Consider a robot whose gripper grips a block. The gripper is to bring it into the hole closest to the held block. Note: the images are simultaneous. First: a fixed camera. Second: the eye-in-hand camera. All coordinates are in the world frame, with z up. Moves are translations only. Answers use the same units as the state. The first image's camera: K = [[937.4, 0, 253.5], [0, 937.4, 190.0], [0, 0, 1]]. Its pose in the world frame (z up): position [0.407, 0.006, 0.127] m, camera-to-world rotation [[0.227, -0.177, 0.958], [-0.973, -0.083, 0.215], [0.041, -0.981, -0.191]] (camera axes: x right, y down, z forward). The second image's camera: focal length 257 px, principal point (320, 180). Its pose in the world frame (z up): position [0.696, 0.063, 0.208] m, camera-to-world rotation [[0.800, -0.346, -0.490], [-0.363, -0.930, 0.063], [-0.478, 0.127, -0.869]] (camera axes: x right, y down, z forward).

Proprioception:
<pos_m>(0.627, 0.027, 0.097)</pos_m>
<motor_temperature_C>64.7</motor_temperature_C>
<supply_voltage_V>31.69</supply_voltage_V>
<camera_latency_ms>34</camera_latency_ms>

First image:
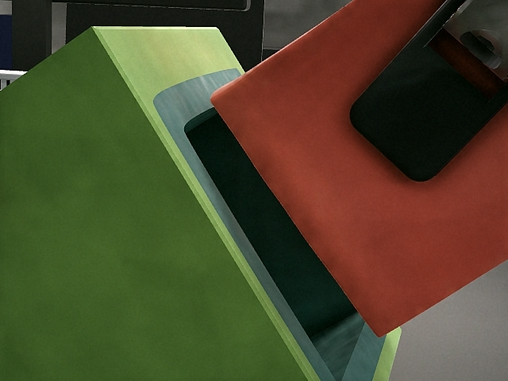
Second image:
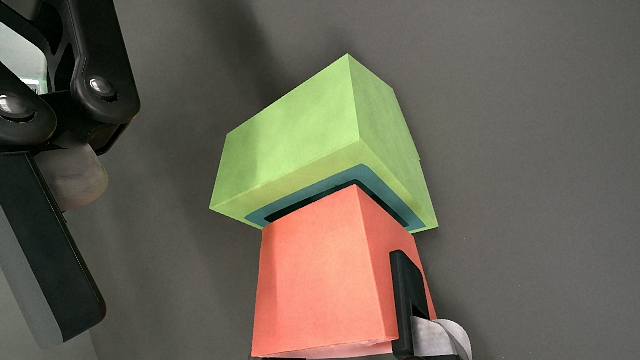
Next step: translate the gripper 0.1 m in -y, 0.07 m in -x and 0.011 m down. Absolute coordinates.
(0.557, -0.073, 0.086)

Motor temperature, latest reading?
64.7 C
